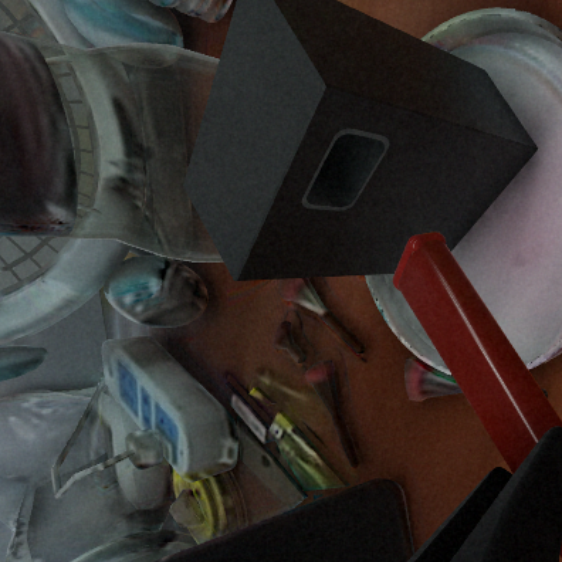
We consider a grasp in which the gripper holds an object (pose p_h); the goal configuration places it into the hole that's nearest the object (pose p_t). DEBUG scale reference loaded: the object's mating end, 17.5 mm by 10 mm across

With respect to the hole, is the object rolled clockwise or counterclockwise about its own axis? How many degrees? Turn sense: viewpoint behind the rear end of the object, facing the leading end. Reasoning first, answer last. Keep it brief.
Across its leading end, its midline runs from (397, 257) to (429, 251)
Matched to the hole, that would run from (398, 254) to (427, 255)
So it's rolled about 14° counterclockwise
Answer: Counterclockwise, 14°
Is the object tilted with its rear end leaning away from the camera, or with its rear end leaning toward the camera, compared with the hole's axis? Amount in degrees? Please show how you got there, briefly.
If it were straight, the object would be seen about 63° from end-on
It's seen about 60° from end-on
Its rear end leans 63 - 60 = 3° toward the camera, so its leading end points away from the camera
Answer: Toward, 3°
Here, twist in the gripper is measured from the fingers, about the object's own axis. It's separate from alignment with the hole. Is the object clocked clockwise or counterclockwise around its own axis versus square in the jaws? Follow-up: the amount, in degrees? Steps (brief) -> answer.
Across its leading end, its midline runs from (397, 257) to (429, 251)
Square in the fingers, that would run from (399, 253) to (427, 255)
So it's rolled about 16° counterclockwise
Answer: Counterclockwise, 16°
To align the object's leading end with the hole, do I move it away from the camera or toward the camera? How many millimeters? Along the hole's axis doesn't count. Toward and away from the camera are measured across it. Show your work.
Leading end at (413, 254), hole at (345, 173)
Gap along the axis ≈ 25.6 mm
Pushed straight in, it lands at (364, 174)
Its miss has a component of 11.0 px away from the camera
Scale that way ≈ 2.67 px/mm
Offset = 11.0 / 2.67 = 4.1 mm
Answer: Toward, 4.1 mm
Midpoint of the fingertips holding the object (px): (545, 463)
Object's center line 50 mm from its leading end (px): (521, 423)
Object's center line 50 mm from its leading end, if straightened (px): (518, 426)
